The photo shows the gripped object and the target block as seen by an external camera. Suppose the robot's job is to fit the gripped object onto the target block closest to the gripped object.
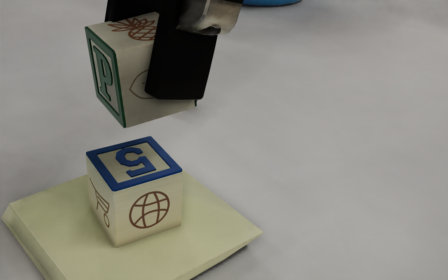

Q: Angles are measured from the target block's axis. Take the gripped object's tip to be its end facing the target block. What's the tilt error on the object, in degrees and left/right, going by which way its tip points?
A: 5° right
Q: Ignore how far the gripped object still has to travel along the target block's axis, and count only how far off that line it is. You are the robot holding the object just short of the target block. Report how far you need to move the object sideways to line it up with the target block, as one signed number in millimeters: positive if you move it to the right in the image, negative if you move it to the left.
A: -5 mm
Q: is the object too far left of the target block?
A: no
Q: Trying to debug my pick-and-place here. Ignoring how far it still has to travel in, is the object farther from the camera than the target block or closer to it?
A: Farther
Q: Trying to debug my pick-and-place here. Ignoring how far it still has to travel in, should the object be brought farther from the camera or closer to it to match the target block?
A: Closer
